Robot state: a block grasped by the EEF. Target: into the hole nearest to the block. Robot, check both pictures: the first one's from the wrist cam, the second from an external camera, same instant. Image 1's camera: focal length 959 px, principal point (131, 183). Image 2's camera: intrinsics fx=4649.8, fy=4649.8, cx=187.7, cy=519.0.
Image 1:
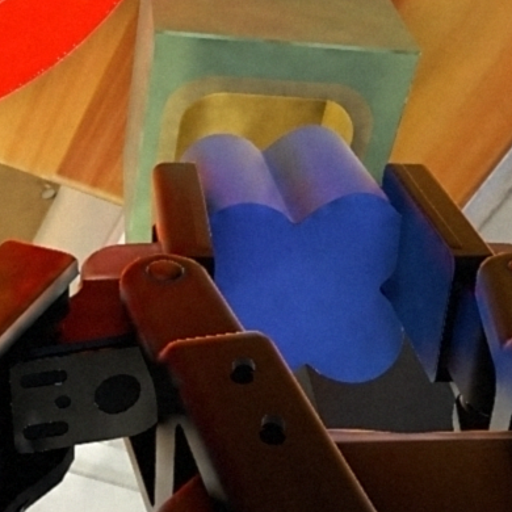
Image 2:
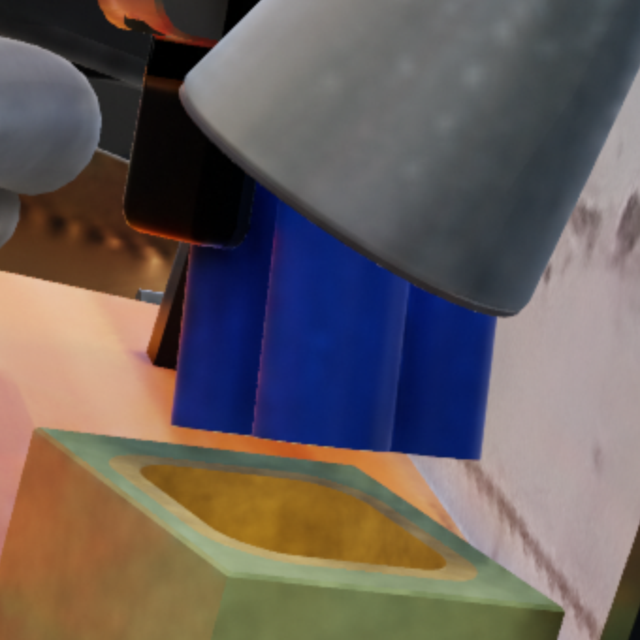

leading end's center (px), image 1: (266, 210)
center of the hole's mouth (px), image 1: (258, 171)
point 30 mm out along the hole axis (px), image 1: (278, 258)
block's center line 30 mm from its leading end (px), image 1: (291, 272)
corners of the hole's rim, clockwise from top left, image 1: (184, 88), (361, 102), (323, 244), (163, 233)
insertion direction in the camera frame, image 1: [-0.02, -0.56, 0.83]
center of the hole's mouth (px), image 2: (293, 516)
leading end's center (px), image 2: (325, 443)
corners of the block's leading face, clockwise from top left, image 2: (144, 422), (335, 440), (506, 464), (313, 446)
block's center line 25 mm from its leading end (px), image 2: (345, 262)
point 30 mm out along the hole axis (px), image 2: (348, 311)
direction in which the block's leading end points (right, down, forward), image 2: [-0.11, 0.99, 0.04]
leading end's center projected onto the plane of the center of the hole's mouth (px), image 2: (303, 522)
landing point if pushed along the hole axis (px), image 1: (258, 179)
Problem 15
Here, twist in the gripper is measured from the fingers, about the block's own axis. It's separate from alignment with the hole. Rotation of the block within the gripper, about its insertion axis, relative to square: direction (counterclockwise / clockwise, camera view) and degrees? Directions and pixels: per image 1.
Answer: counterclockwise, 5°
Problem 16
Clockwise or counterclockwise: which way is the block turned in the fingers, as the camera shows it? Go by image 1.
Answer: counterclockwise
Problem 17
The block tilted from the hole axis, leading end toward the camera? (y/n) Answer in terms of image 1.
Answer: no
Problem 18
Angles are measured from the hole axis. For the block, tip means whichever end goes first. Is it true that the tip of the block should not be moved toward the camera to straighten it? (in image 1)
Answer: No
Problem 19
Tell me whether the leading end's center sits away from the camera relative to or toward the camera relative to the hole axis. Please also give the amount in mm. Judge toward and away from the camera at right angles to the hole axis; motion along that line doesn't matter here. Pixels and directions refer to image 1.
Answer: away, 2.2 mm
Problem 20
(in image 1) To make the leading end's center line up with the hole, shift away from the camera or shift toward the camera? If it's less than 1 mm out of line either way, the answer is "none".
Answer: toward
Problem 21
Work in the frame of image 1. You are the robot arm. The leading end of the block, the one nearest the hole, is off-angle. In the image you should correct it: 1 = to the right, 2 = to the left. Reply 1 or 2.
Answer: 1
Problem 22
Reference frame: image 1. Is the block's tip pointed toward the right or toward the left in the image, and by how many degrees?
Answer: Toward the left, 4°
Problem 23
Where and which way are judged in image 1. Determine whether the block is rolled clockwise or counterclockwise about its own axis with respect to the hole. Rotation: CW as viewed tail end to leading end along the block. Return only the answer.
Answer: counterclockwise
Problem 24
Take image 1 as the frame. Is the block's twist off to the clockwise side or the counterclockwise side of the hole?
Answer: counterclockwise
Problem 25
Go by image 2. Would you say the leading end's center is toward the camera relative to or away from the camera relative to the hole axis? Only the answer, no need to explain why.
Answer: toward
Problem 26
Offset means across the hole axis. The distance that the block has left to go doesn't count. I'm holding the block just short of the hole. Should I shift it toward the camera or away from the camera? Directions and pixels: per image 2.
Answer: I should shift it away from the camera.
